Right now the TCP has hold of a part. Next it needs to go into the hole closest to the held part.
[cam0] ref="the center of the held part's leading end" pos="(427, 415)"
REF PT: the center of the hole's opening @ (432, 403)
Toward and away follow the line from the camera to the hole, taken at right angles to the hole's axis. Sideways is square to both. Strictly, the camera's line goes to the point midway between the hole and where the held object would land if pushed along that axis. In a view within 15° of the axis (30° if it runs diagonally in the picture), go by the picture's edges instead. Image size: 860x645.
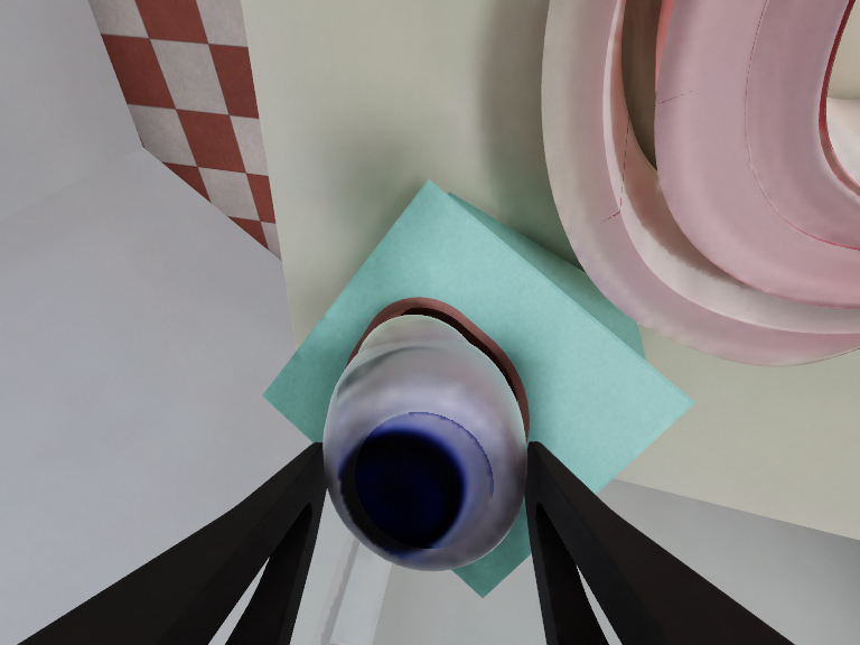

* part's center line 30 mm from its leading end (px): (425, 455)
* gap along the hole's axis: 0.0127 m
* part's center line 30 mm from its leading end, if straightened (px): (406, 455)
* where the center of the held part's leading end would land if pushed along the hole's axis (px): (434, 403)
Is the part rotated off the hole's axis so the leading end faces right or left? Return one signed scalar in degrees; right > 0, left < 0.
-8.6
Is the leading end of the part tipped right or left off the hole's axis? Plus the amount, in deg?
left, 8.6°
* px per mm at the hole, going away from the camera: 2.6
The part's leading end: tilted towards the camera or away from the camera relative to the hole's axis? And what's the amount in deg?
away, 4.9°
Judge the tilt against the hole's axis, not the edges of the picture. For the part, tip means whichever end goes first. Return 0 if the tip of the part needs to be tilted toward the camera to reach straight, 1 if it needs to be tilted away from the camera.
0
